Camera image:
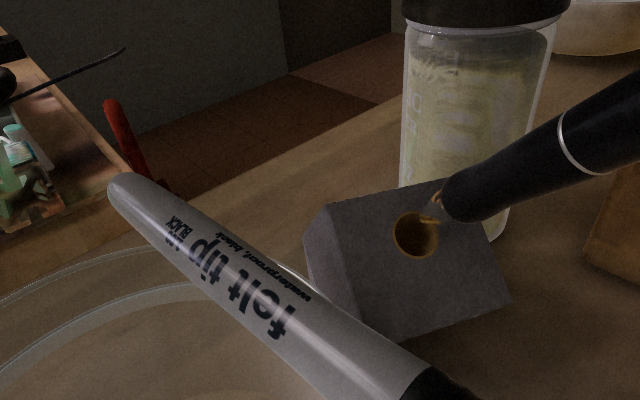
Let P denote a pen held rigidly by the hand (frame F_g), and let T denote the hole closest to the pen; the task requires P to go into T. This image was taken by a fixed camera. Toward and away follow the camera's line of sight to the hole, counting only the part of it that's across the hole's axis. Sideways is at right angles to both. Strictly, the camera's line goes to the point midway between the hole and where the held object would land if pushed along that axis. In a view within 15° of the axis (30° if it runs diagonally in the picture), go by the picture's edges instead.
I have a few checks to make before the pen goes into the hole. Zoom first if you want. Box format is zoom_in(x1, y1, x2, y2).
zoom_in(370, 90, 550, 270)
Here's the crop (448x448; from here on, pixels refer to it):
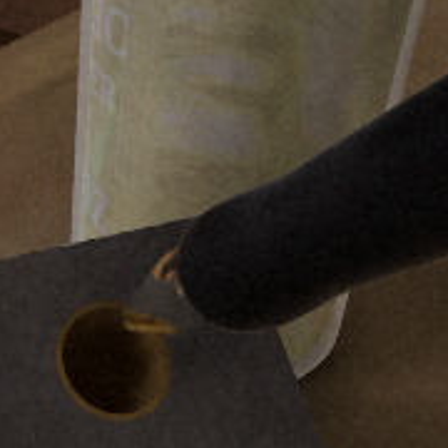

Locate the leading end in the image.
(132, 319)

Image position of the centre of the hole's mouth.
(113, 360)

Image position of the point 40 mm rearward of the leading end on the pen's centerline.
(400, 192)

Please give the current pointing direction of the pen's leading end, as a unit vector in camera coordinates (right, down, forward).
[-0.24, 0.26, 0.93]

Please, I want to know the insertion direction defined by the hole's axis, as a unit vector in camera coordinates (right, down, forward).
[-0.21, 0.31, 0.93]

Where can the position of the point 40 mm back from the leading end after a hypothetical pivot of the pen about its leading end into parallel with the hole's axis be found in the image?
(379, 166)

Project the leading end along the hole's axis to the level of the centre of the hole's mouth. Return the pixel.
(100, 338)

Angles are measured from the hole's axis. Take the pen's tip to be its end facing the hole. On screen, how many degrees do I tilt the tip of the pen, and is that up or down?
3°, down

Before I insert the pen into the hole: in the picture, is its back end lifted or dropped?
Dropped

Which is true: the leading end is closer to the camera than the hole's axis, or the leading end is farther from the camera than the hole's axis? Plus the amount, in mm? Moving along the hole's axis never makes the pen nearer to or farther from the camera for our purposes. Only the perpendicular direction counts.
0 mm
